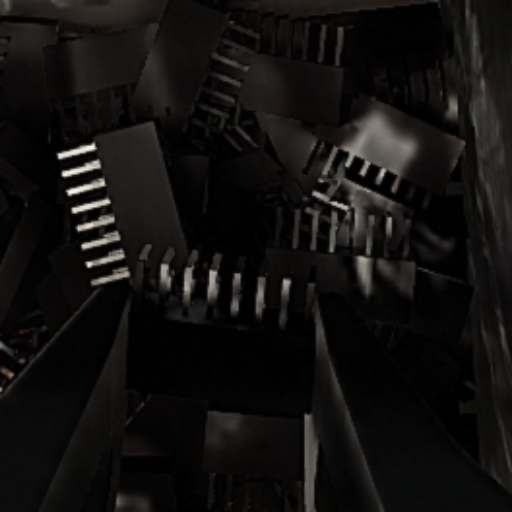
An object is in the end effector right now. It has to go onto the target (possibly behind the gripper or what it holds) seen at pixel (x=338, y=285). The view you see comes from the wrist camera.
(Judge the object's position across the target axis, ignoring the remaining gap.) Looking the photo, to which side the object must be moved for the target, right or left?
Right

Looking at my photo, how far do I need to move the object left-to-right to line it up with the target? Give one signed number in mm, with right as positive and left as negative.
+13.3 mm

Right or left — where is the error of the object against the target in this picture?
Left

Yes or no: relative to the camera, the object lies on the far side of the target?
No

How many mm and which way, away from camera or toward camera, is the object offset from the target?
4.8 mm toward the camera.

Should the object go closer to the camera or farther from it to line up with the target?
Farther

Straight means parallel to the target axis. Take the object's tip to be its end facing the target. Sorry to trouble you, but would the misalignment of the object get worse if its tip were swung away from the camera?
No

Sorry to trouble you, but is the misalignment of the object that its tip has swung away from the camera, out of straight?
No
